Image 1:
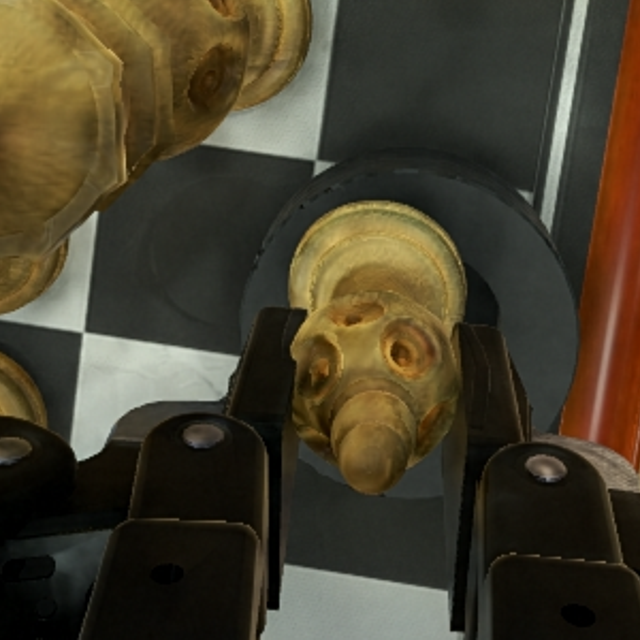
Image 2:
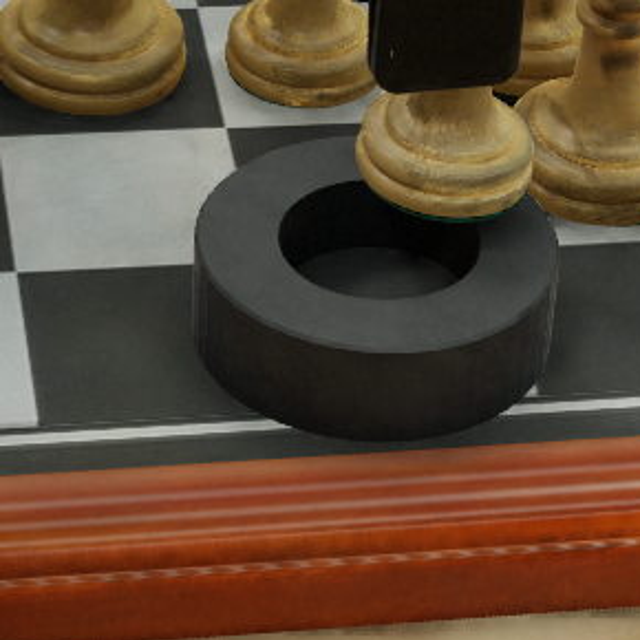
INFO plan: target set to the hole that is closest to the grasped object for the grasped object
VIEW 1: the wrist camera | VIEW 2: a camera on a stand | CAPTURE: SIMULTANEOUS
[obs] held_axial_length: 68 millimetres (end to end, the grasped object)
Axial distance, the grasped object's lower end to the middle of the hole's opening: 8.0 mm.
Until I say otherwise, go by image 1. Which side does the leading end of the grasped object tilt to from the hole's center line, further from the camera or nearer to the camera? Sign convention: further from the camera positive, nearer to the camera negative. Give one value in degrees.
3

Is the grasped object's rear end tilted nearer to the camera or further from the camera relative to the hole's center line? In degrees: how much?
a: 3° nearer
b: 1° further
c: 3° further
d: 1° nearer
a

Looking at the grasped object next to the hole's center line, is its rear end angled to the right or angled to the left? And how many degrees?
Right, 1°

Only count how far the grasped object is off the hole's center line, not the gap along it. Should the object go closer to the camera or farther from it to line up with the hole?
Farther

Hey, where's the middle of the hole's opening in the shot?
[408, 337]

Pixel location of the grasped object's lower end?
[376, 284]

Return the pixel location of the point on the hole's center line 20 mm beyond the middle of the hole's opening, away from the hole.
[407, 386]

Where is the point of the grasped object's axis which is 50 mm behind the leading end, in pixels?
[373, 403]

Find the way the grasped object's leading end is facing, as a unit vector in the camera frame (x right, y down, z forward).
[0.03, -0.05, 1.00]

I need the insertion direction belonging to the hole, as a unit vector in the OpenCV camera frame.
[0.05, -0.10, 0.99]

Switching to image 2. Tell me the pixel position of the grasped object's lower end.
[442, 169]

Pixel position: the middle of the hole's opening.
[378, 237]

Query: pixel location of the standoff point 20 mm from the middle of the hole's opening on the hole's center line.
[385, 133]

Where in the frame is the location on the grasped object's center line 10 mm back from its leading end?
[450, 118]

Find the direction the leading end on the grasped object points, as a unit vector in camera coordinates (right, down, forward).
[-0.15, 0.77, 0.62]

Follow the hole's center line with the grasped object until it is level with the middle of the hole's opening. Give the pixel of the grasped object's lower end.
[439, 210]

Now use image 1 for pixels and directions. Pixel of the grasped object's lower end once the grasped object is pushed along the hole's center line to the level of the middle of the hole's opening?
[378, 269]

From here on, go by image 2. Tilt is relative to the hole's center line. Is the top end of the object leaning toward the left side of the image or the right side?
Right side

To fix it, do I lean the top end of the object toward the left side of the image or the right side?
Left side

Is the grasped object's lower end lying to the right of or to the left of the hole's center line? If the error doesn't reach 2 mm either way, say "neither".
Right

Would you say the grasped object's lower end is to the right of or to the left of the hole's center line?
Right
